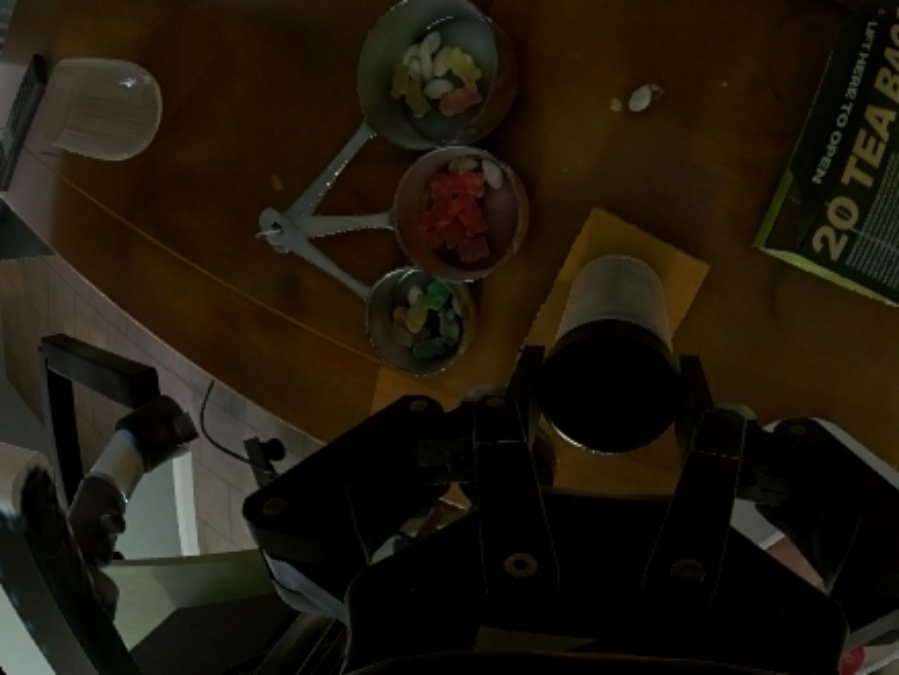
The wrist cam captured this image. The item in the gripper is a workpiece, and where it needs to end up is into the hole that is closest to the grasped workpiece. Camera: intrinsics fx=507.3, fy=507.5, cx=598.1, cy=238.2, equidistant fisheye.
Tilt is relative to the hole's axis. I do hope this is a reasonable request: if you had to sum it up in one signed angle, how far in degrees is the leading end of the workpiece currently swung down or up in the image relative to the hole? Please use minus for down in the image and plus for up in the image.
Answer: +11.3°
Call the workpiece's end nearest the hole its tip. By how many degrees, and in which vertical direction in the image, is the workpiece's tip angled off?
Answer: 11.3° up
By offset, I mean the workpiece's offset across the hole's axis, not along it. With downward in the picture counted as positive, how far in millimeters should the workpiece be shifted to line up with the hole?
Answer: +2.4 mm
